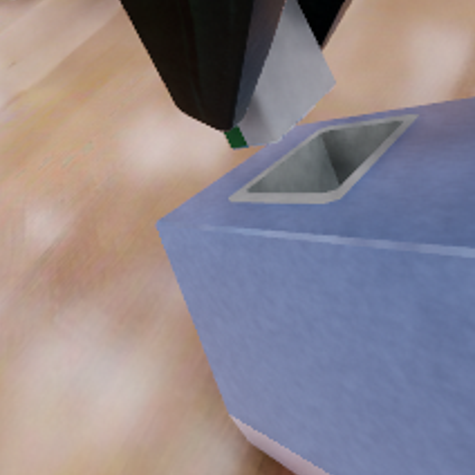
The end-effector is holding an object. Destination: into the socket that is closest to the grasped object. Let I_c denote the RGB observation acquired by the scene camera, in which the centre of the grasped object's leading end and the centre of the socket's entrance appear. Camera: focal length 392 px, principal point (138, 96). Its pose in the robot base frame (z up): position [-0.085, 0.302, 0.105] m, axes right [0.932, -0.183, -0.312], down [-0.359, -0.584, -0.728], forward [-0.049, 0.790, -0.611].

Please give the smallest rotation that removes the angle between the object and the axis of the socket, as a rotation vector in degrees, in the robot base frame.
[-3, 5, -4]
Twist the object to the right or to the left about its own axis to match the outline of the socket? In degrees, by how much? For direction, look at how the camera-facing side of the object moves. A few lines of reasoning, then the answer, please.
Across its leading end, its midline runs from (263, 122) to (313, 111)
Matched to the socket, that would run from (263, 122) to (313, 111)
So it's rolled about 0°
So: 0°
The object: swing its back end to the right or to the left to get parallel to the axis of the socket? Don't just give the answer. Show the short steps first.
Leading end at (286, 117)
10 mm back along its center line: (263, 70)
If it were straight, that would be at (268, 68)
The difference has a component of 4.9 px to the left
At about 5.56 px/mm, that's 4.9 / 5.56 = 0.9 mm
Its back end leans asin(0.9 / 10) = 5° that way, so its leading end points to the right
So: right
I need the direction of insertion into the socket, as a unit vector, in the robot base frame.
[0.00, -0.59, -0.80]
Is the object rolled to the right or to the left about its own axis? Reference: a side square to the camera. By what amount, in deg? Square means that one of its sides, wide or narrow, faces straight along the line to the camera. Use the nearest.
left, 36°
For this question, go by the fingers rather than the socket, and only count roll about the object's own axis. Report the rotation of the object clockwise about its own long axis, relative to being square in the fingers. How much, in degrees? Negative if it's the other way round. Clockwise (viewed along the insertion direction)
-2
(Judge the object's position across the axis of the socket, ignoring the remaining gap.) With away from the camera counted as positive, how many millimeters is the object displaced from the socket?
3.0 mm
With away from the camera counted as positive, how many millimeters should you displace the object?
-3.0 mm
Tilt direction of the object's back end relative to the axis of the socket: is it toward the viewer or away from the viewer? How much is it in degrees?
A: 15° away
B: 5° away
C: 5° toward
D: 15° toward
C
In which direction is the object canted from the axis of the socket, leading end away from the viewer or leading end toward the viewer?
away
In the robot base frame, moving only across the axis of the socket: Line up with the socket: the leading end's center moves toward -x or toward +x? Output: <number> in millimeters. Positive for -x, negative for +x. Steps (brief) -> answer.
Move to the right ≈ 4.2 mm, along [0.96, -0.24, 0.18]
Move away from the viewer ≈ -3.0 mm, along [0.30, 0.77, -0.57]
x: 4.2 × 0.96 + -3.0 × 0.3 = 3.1 mm
So: -3.1
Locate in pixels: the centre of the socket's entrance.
(326, 155)
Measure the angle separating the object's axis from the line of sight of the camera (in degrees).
74°
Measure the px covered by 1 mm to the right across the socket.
6.0
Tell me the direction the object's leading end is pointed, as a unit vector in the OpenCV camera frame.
[0.46, 0.89, 0.07]
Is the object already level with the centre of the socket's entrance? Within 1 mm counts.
no
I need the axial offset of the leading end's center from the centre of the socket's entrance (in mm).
8.1 mm
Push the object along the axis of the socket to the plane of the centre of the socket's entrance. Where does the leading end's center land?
(301, 157)
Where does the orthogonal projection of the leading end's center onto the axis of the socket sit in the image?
(311, 113)
